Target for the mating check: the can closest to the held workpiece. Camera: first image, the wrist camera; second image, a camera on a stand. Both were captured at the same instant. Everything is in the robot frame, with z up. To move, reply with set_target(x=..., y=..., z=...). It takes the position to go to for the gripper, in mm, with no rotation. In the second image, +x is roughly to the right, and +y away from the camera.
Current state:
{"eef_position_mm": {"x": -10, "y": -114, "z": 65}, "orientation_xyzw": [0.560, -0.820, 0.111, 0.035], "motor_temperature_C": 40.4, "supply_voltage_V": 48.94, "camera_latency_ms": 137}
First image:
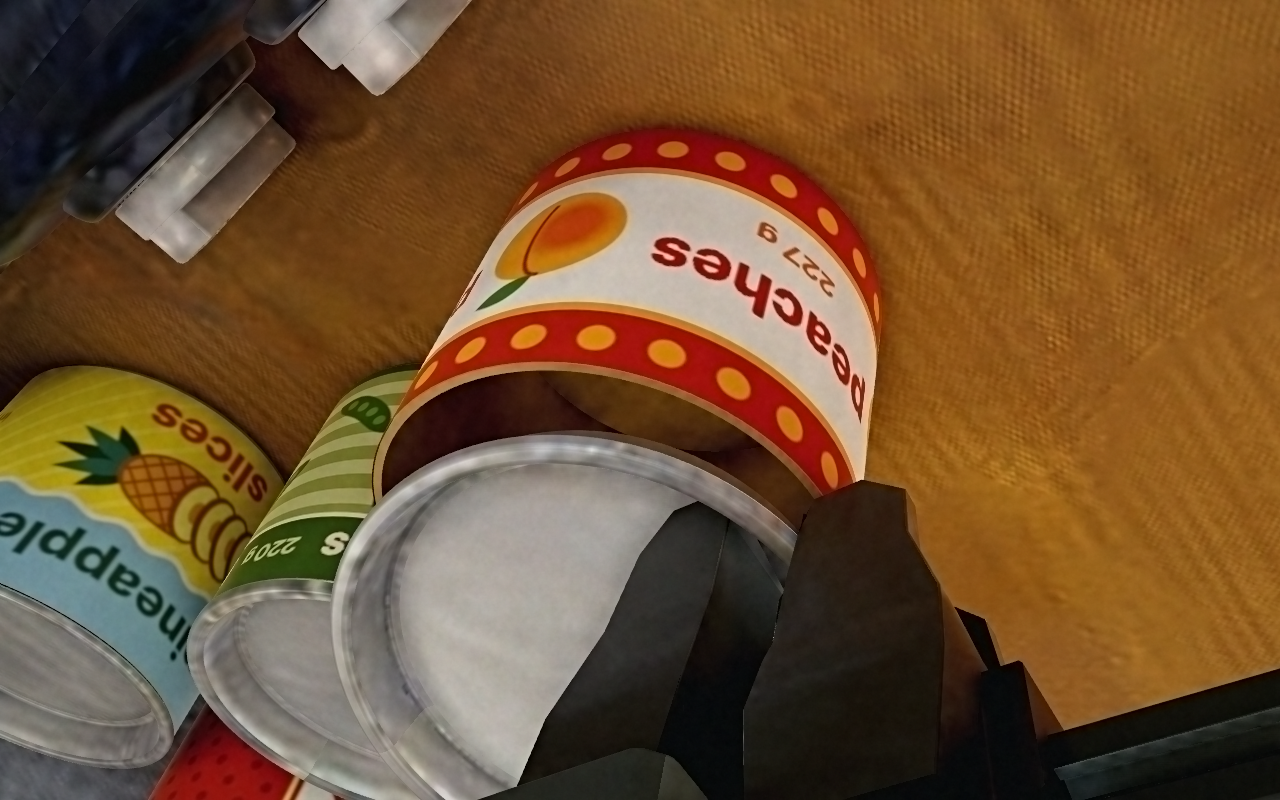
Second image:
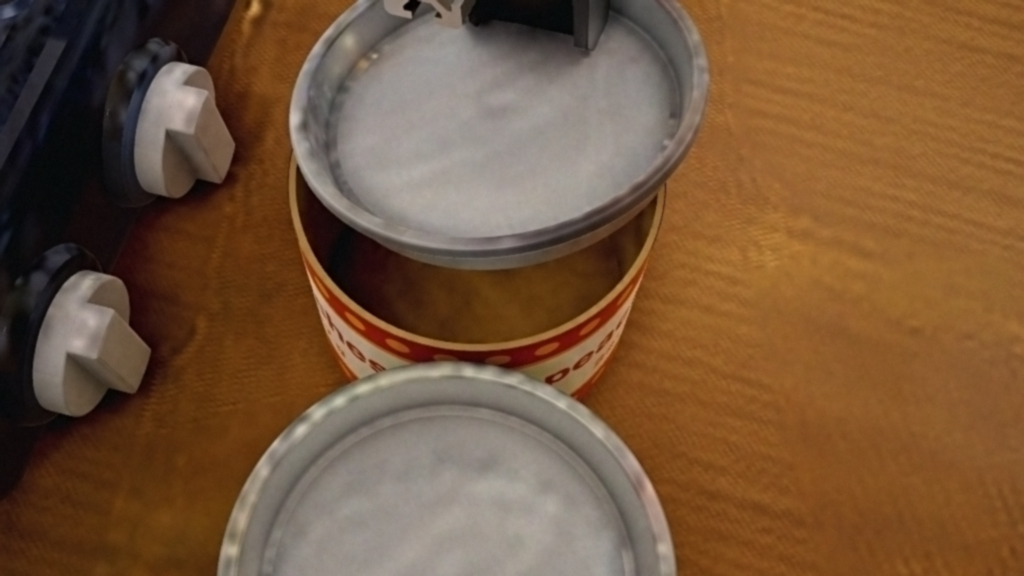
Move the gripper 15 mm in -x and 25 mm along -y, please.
set_target(x=-25, y=-139, z=65)
